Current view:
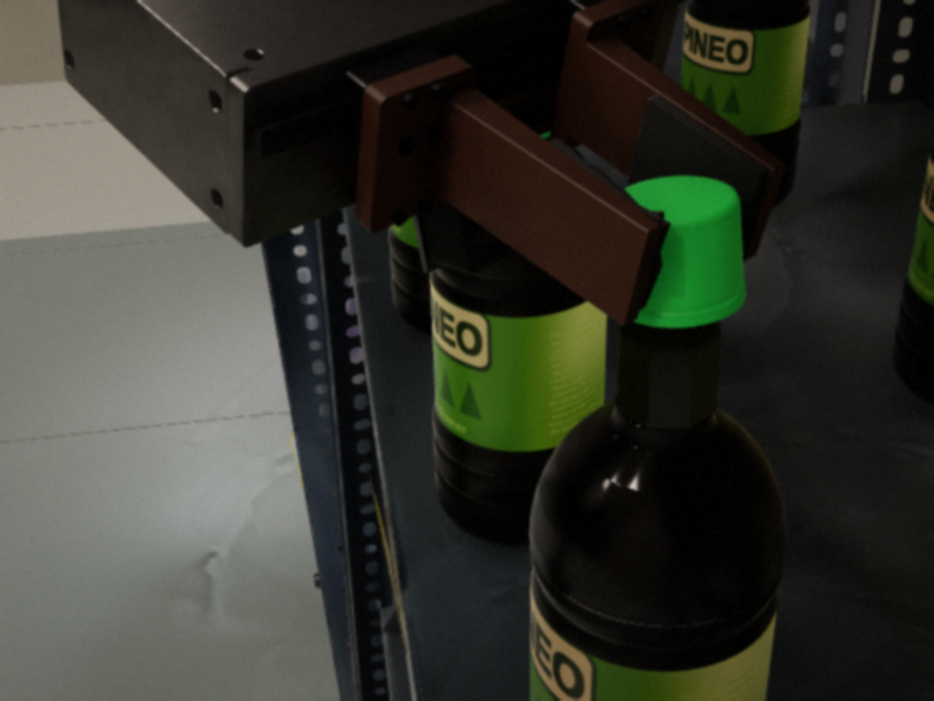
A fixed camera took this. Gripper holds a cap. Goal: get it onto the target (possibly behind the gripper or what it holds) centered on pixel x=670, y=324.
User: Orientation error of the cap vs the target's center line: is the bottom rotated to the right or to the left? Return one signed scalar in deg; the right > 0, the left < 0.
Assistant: 6

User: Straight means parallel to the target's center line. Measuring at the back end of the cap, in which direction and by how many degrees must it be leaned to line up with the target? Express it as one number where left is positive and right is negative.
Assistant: -6°

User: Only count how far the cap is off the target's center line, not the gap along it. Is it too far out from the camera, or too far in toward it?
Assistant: Too far out from the camera, 2.3 mm.

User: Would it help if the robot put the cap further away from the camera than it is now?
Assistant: No

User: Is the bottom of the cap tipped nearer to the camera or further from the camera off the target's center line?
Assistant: nearer

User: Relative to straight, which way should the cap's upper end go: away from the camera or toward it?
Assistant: Its upper end should go toward the camera.
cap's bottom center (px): x=679, y=298
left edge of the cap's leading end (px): x=613, y=300
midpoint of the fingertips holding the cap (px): x=702, y=242
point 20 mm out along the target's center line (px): x=674, y=249
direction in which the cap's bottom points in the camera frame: [0.11, 0.88, 0.47]
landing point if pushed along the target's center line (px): x=677, y=319
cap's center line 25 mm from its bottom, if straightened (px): x=685, y=201
